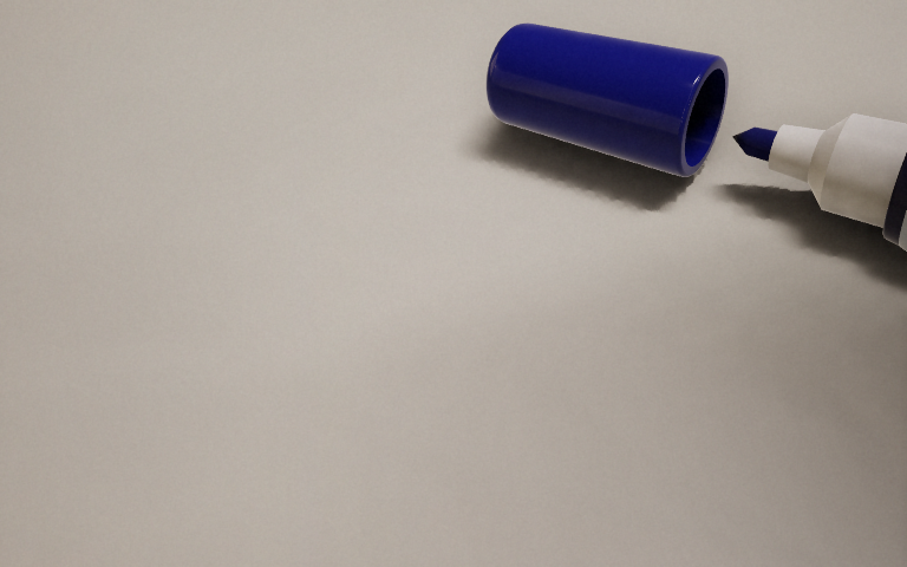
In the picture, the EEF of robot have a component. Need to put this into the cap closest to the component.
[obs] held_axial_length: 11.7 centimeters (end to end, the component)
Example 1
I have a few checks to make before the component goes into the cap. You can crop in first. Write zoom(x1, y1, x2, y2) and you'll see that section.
zoom(597, 10, 907, 320)
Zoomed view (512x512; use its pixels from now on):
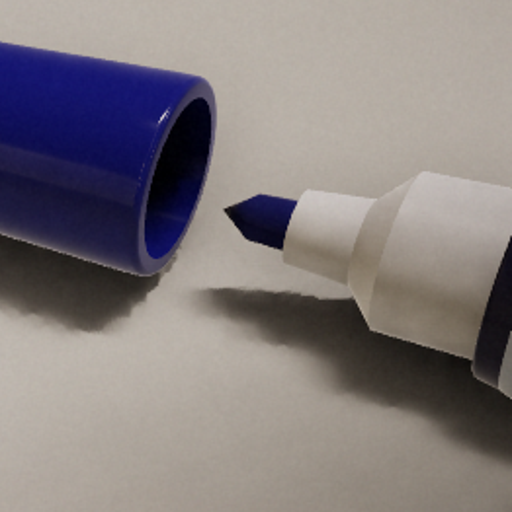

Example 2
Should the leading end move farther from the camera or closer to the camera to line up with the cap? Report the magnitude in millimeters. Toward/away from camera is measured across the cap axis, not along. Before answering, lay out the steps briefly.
Leading end at [222, 209], cap at [178, 179]
Gap along the axis ≈ 4.8 mm
Pushed straight in, it lands at [173, 197]
Its miss has a component of 0.3 px farther from the camera
Scale that way ≈ 3.17 px/mm
Offset = 0.3 / 3.17 = 0.1 mm
Answer: closer, 0.1 mm

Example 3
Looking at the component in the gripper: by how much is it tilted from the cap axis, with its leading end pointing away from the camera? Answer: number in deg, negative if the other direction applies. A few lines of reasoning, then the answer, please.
If it were straight, the component would be seen about 75° from end-on
It's seen about 75° from end-on
Its back end leans 75 - 75 = 0°
Answer: 0
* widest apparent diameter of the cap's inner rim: 168 px
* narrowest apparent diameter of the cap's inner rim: 49 px
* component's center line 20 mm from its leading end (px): [445, 263]
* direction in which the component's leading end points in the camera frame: [-0.82, -0.31, 0.48]
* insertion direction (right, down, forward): [-0.82, -0.31, 0.48]
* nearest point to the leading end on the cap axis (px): [227, 191]
